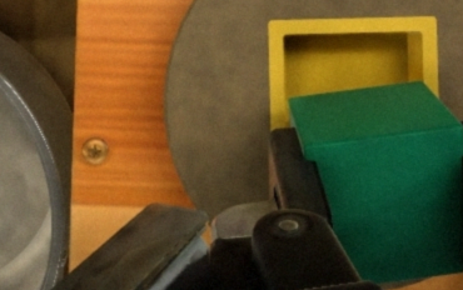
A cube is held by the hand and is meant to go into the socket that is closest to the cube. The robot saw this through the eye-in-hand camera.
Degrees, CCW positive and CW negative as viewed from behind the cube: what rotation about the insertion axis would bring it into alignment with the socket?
-6°
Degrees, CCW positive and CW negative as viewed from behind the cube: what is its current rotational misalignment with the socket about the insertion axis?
6°
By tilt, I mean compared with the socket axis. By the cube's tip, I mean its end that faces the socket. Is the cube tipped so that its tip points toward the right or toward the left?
Its tip points toward the left.
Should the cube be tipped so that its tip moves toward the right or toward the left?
Its tip should move toward the right.
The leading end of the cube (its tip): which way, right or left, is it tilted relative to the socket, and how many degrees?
Left, 3°
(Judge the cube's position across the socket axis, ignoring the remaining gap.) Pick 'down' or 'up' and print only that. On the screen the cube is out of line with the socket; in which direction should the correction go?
up
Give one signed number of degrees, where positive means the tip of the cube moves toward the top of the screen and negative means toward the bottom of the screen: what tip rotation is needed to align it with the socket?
-13
